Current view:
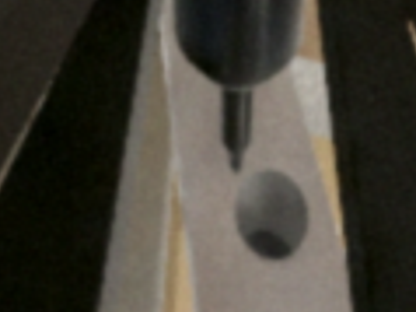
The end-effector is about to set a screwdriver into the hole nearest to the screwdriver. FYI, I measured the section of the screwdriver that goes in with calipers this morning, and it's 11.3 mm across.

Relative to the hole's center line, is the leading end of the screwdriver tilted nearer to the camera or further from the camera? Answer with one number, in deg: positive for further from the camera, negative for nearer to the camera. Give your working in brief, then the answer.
If it were straight, the screwdriver would be seen about 21° from end-on
It's seen about 27° from end-on
Its back end leans 27 - 21 = 6° further from the camera, so its leading end points nearer to the camera
Answer: -6
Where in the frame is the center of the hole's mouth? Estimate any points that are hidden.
[271, 212]
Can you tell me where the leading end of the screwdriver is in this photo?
[236, 171]
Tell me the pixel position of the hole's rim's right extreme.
[308, 219]
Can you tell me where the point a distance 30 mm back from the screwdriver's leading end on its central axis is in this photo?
[237, 57]
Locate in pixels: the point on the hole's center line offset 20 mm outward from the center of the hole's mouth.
[277, 164]
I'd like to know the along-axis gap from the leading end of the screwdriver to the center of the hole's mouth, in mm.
16.9 mm
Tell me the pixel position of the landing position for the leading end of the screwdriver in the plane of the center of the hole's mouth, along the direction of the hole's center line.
[234, 211]
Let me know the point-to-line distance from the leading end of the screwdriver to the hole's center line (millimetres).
6.9 mm
